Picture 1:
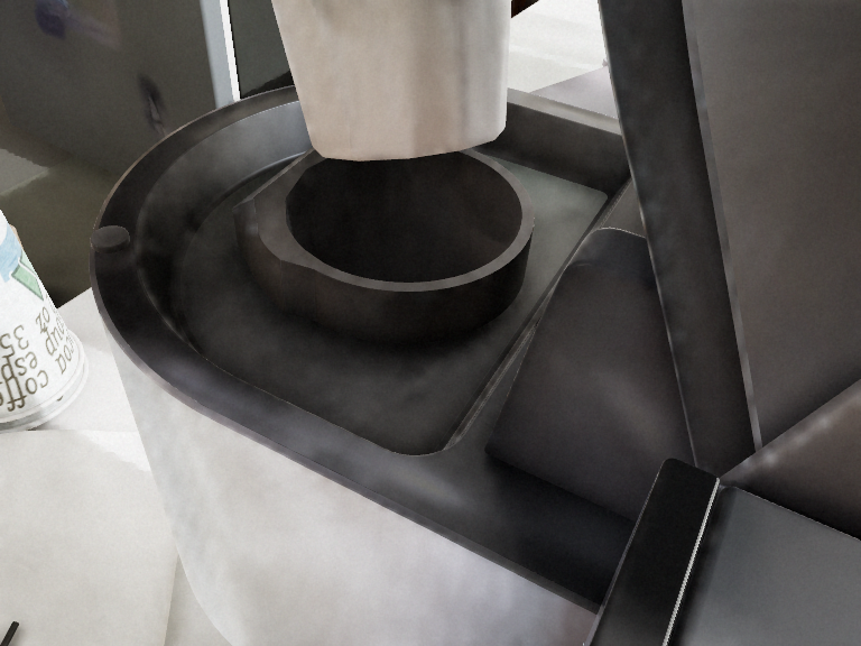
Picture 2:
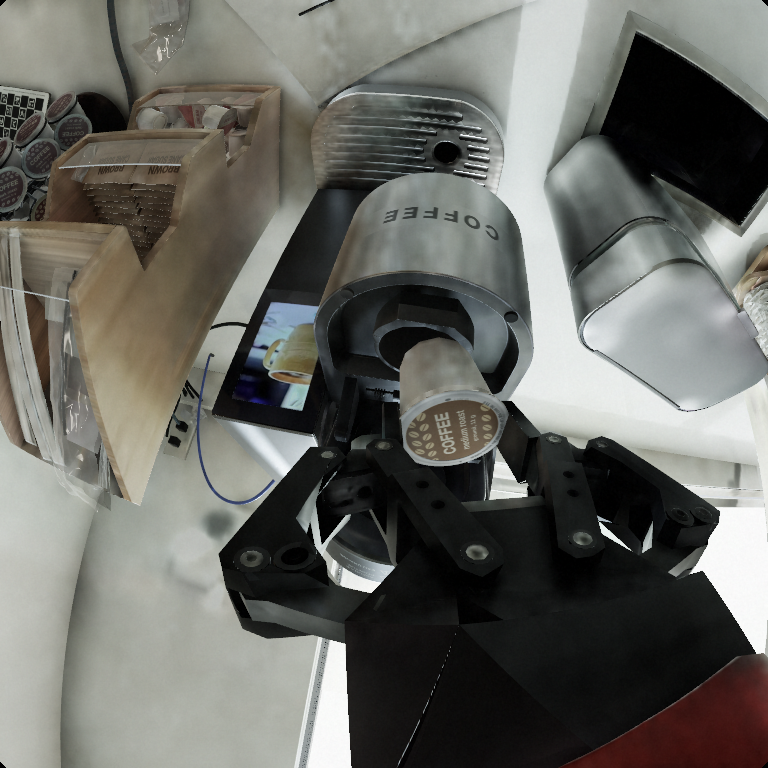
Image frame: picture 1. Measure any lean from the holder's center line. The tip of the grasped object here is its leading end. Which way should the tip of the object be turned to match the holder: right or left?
Left
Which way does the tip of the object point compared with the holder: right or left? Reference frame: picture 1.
Right
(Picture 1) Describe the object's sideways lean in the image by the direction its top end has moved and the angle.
Left, 8°
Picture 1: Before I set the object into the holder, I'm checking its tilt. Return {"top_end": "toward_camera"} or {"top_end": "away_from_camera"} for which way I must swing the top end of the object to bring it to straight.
{"top_end": "toward_camera"}
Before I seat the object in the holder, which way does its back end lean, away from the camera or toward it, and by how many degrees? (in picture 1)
Away from the camera, by 20 degrees.
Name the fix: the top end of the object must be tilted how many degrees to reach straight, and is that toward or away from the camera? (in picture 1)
20 degrees toward the camera
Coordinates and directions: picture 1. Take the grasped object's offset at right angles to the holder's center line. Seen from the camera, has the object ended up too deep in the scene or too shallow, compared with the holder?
Too deep
